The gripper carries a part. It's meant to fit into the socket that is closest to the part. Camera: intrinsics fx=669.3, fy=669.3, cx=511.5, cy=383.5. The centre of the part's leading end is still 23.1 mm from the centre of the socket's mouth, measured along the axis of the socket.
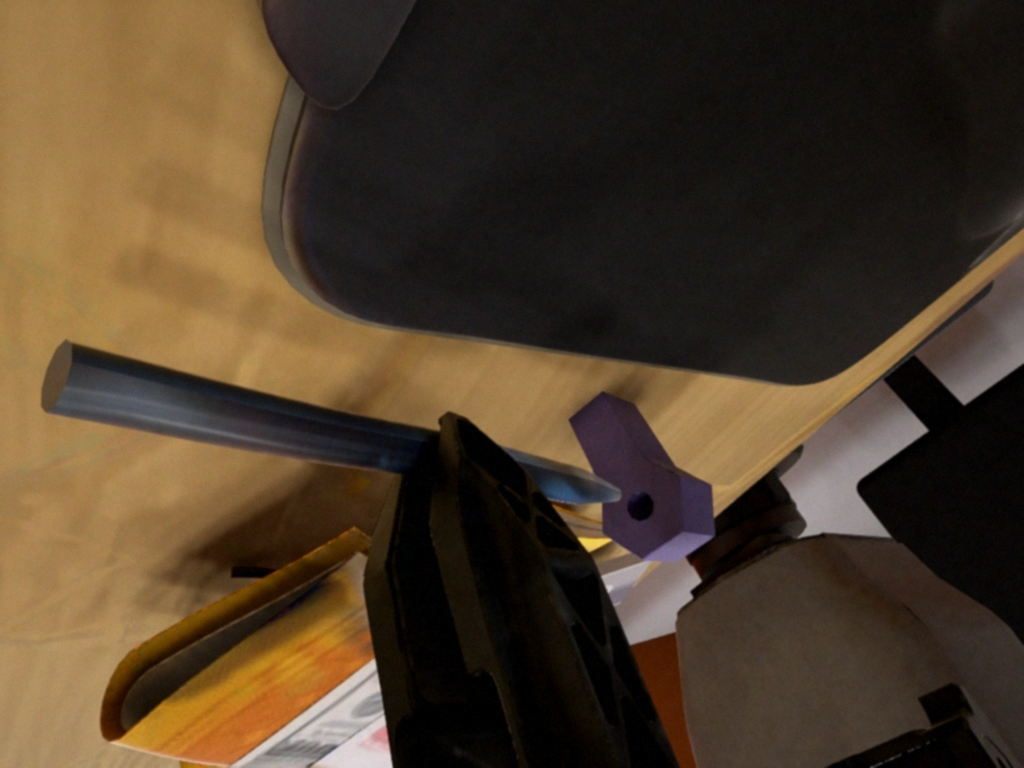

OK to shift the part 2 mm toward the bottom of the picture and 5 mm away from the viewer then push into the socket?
Yes. It's already straight, so go ahead.
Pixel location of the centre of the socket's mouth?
[640, 506]
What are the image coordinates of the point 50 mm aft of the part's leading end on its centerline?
[497, 471]
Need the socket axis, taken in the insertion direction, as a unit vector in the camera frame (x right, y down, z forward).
[0.63, 0.22, 0.74]
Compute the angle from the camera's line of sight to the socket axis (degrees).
29 deg
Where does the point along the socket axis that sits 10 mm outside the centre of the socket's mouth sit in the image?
[623, 503]
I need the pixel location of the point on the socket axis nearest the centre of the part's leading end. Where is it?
[600, 499]
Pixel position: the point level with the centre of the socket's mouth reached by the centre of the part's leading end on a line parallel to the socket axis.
[654, 502]
